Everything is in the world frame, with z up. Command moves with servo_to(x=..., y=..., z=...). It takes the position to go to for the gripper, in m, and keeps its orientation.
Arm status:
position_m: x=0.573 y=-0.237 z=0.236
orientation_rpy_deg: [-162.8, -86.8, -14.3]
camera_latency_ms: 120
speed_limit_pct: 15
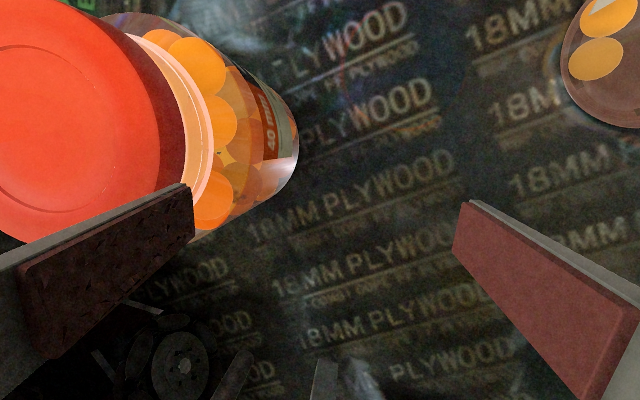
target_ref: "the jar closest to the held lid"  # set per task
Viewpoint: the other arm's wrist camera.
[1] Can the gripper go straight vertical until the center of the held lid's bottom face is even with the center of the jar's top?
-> servo_to(x=0.573, y=-0.237, z=0.228)
